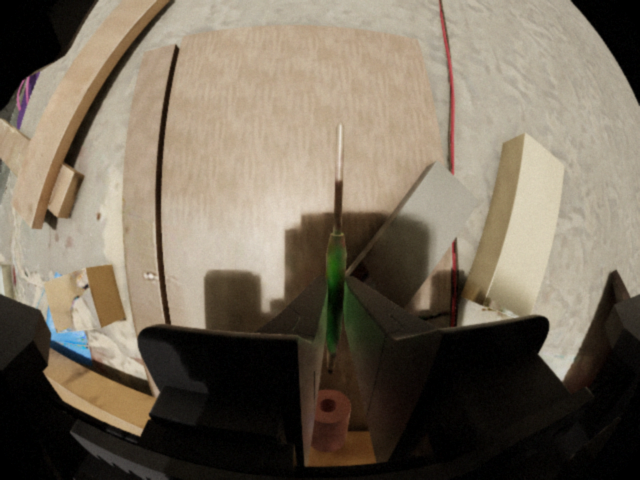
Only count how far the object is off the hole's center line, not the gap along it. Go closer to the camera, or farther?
Farther.

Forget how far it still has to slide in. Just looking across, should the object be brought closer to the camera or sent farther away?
farther away

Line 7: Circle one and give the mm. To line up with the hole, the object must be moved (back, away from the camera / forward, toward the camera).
Back, away from the camera, 2.4 mm
